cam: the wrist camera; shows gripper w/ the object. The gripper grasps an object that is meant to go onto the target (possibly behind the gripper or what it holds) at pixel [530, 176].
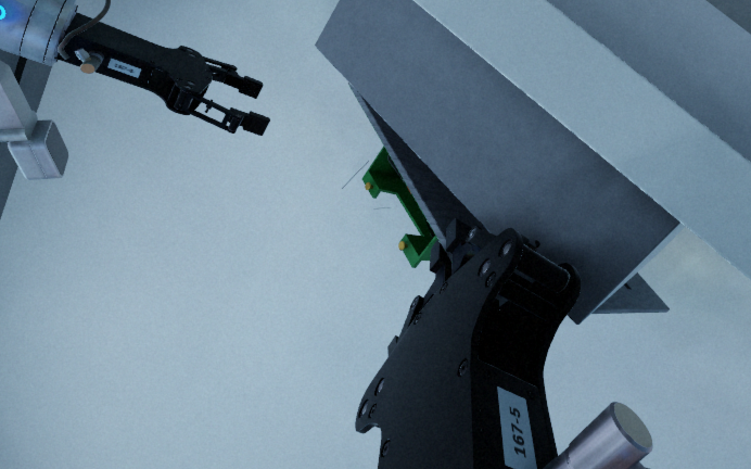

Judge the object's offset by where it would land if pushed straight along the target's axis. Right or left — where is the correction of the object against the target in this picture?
Left
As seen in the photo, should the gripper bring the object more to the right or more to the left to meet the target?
It should bring it more to the left.
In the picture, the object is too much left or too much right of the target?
Too much right
